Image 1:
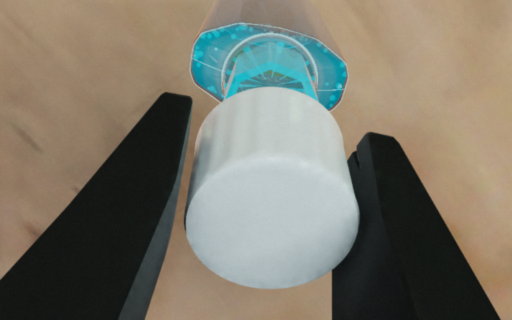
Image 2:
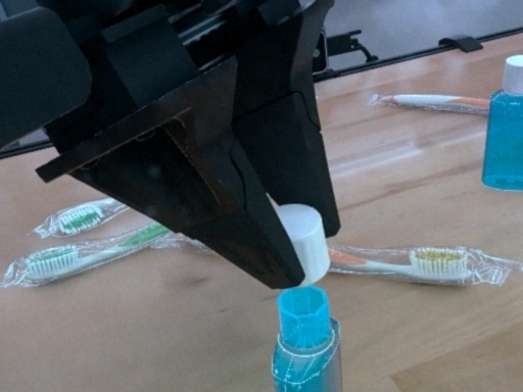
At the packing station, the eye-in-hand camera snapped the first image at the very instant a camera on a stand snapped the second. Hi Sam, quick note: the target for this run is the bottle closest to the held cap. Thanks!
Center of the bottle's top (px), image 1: (270, 109)
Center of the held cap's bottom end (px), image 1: (269, 153)
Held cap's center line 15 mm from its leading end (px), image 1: (271, 214)
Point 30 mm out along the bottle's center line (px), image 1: (273, 199)
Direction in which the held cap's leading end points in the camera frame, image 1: [0.01, -0.54, 0.84]
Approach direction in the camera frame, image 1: [0.02, -0.47, 0.88]
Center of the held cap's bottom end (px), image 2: (295, 267)
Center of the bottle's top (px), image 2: (302, 300)
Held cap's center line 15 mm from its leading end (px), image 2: (288, 229)
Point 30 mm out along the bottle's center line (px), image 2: (296, 228)
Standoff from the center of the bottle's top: 14.0 mm
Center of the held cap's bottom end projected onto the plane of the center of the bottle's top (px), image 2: (298, 299)
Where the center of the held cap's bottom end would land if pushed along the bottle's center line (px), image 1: (268, 118)
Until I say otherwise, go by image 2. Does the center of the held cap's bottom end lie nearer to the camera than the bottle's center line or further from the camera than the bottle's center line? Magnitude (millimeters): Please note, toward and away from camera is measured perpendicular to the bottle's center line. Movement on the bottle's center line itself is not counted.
Further, 0.9 mm
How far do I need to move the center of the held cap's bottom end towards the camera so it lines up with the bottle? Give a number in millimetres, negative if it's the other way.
0.9
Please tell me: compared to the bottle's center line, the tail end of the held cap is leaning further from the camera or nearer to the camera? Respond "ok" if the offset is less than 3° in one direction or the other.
ok
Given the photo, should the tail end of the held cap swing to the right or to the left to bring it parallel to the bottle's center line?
Right
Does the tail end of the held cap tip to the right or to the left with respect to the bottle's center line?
Left
